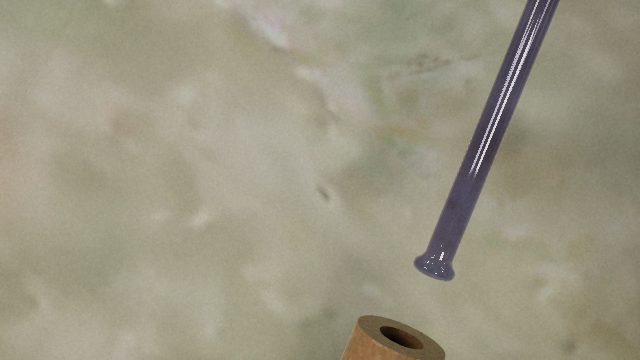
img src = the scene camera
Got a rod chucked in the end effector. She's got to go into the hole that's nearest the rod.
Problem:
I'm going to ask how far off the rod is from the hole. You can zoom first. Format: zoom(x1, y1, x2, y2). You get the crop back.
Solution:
zoom(290, 90, 560, 360)
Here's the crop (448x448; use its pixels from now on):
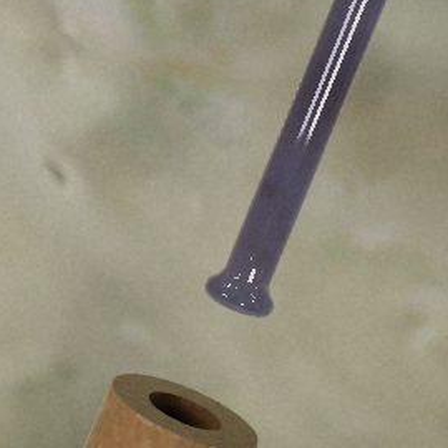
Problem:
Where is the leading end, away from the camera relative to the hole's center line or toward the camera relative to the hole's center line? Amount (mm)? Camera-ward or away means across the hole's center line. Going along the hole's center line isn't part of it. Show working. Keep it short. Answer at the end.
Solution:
Leading end at [234, 307], hole at [185, 410]
Gap along the axis ≈ 15.5 mm
Pushed straight in, it lands at [193, 404]
Its miss has a component of 9.5 px away from the camera
Scale that way ≈ 2.12 px/mm
Offset = 9.5 / 2.12 = 4.5 mm
Final answer: away, 4.5 mm
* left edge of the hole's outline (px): [148, 395]
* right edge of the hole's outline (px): [221, 426]
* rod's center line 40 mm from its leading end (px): [342, 42]
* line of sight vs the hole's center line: 72°
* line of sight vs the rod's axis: 77°
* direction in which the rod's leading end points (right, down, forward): [-0.35, 0.92, 0.17]
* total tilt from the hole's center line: 1°
